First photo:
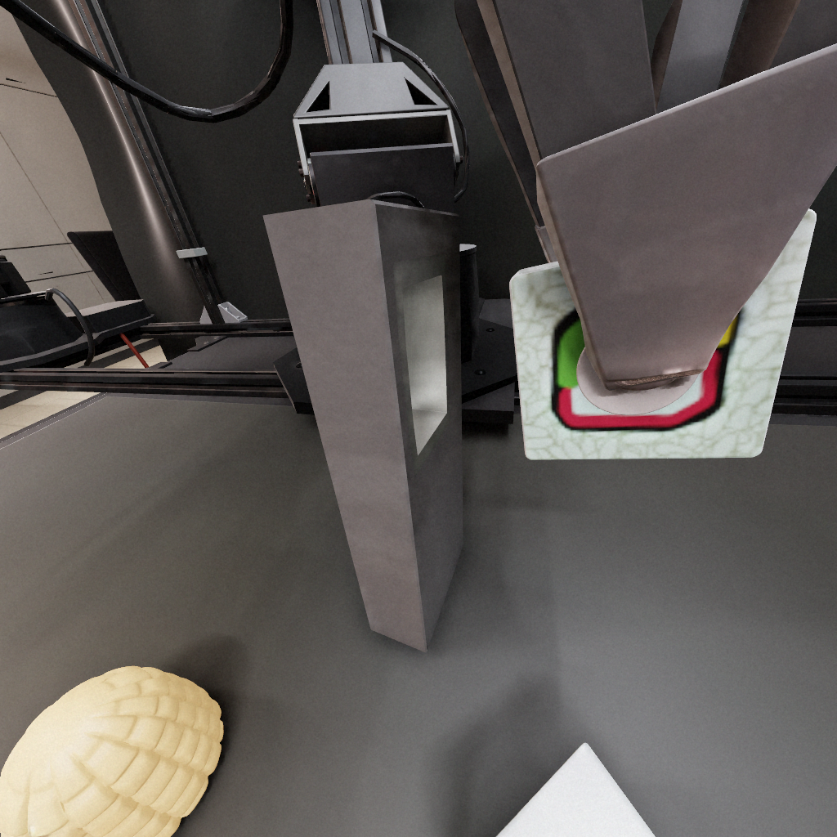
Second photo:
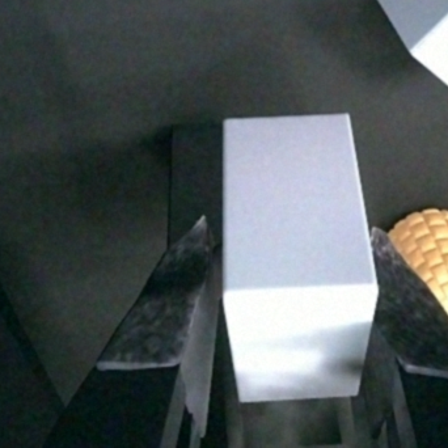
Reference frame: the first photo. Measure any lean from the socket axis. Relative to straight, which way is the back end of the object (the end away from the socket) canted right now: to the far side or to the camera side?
Far side
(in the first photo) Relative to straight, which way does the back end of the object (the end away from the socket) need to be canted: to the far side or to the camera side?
Camera side
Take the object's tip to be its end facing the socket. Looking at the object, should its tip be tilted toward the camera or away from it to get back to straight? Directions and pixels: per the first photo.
away
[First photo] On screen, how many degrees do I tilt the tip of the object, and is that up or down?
10°, up
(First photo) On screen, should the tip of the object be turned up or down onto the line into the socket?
up
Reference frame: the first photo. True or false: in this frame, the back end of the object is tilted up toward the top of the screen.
True
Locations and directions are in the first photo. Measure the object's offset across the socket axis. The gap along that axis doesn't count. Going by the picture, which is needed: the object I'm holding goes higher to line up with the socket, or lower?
lower
